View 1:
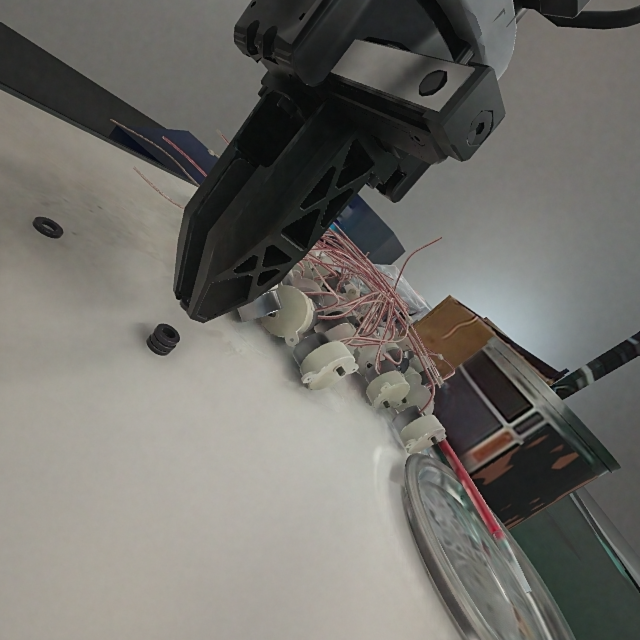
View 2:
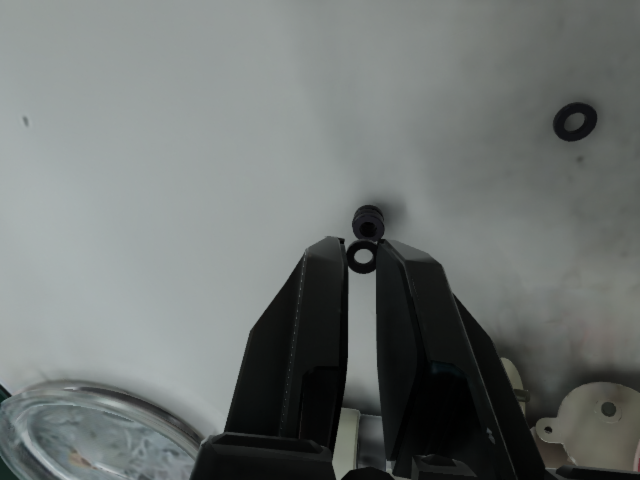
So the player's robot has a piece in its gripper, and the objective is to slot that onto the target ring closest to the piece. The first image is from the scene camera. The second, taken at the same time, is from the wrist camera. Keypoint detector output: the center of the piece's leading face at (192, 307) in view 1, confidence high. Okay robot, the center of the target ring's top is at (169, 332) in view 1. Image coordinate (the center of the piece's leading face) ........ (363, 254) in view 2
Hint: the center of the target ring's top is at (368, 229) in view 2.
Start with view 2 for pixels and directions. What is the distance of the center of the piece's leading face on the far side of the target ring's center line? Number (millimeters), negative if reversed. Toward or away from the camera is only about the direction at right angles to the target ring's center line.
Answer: -0.2

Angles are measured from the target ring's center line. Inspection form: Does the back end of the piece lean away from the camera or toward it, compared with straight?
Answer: The back end leans 12° toward the camera.
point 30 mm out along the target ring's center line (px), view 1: (221, 276)
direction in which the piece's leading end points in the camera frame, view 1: [-0.53, 0.77, 0.35]
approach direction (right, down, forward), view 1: [-0.71, 0.65, 0.26]
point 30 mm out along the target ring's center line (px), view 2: (358, 293)
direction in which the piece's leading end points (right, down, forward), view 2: [0.05, -0.35, 0.94]
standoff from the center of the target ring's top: 14.0 mm
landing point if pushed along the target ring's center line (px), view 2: (367, 229)
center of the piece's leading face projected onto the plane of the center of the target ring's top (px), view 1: (168, 333)
